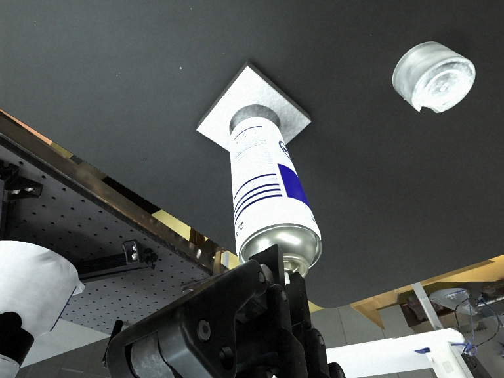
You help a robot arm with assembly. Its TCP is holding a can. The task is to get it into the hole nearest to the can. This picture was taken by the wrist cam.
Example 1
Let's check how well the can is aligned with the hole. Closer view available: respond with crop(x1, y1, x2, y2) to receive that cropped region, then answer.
crop(150, 60, 380, 290)
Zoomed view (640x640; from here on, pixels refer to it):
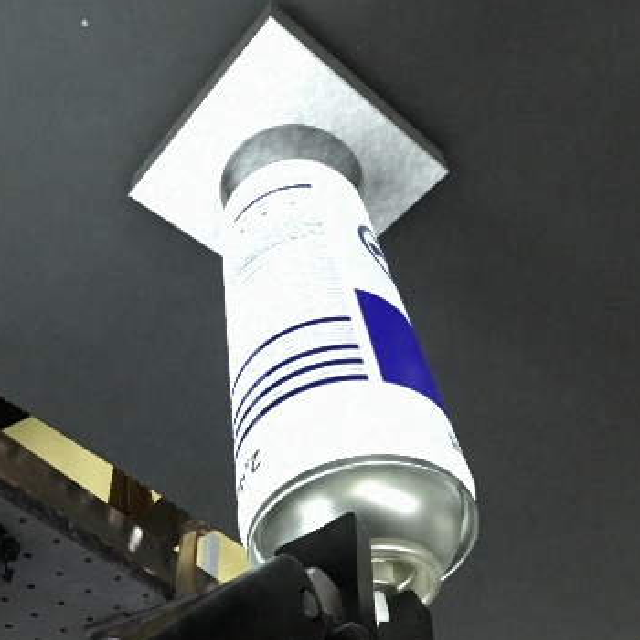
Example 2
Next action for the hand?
Swing the can's back end 4.7 degrees to the left and 4.6 degrees away from the viewer, pivoting on its leading end. Then slide it straight in.
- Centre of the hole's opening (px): (292, 192)
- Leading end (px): (292, 223)
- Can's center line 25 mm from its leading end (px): (299, 253)
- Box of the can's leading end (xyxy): [223, 157, 361, 281]
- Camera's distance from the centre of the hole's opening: 33.9 cm
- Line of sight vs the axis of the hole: 30.2 degrees
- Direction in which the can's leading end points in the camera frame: [-0.09, -0.61, 0.78]
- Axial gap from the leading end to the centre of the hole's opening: 25.1 mm
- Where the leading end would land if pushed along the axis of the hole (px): (291, 192)
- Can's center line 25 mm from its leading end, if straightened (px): (294, 257)
